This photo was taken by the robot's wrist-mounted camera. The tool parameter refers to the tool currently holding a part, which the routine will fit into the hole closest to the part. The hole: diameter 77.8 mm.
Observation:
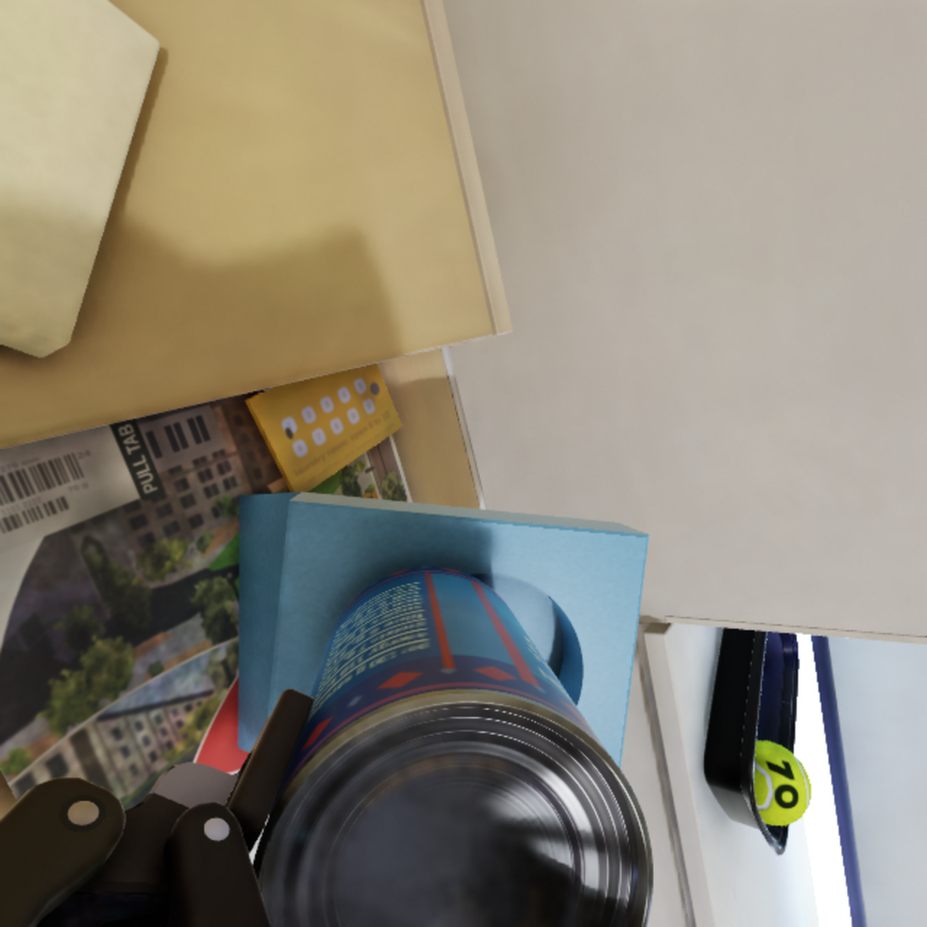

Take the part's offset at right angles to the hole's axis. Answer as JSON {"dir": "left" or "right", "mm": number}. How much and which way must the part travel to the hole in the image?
{"dir": "right", "mm": 19}
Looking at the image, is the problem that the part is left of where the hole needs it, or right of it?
It's left of it.
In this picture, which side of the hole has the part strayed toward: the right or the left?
It has strayed toward the left.
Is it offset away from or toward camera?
Toward
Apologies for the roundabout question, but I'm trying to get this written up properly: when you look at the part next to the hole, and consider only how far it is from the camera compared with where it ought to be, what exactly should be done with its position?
Move it farther from the camera
